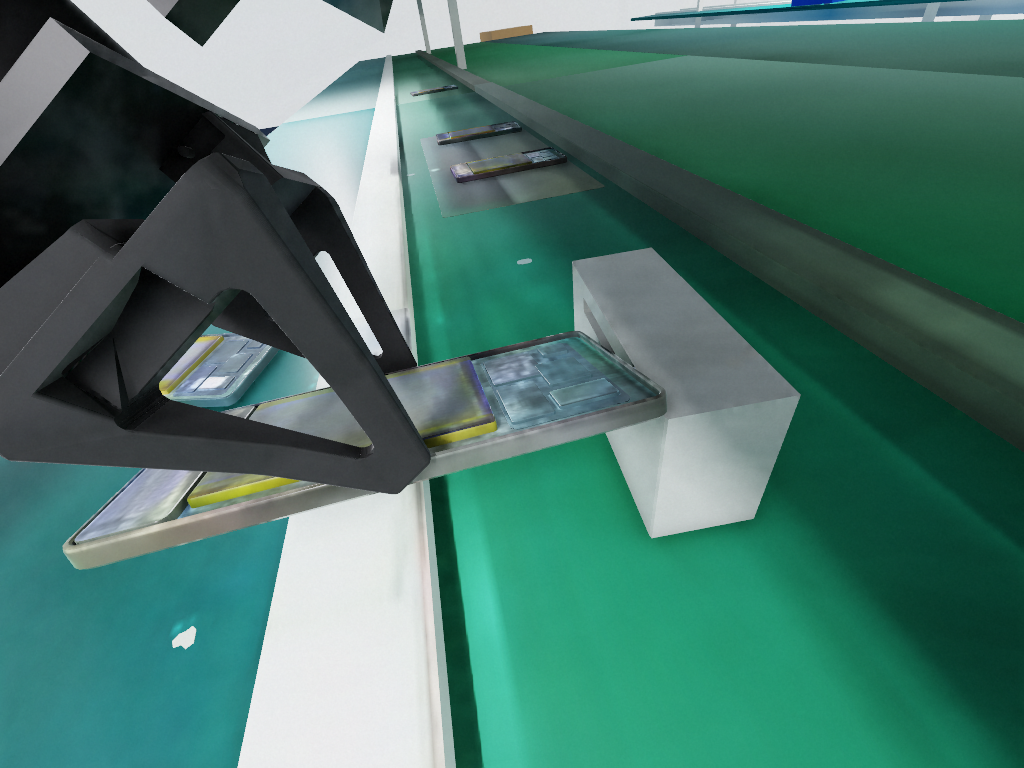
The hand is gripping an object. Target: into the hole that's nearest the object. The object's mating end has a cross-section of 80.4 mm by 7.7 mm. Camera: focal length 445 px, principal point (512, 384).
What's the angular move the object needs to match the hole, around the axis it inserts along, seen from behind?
16 degrees clockwise
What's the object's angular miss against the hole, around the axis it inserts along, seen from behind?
16 degrees counterclockwise
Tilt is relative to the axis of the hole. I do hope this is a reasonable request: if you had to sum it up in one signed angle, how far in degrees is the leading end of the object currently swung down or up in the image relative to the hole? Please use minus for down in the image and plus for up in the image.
+3°
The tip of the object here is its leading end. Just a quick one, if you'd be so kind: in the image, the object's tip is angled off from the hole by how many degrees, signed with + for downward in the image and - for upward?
-3°
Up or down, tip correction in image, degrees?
Down 3°
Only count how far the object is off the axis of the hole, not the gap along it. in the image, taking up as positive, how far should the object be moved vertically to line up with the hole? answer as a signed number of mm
+7 mm
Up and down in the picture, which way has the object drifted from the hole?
Down
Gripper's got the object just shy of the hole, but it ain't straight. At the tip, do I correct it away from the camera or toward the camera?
Toward
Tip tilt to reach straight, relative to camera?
6° toward the camera.
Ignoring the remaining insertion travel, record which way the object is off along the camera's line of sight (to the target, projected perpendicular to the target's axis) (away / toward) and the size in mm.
Toward, 32 mm
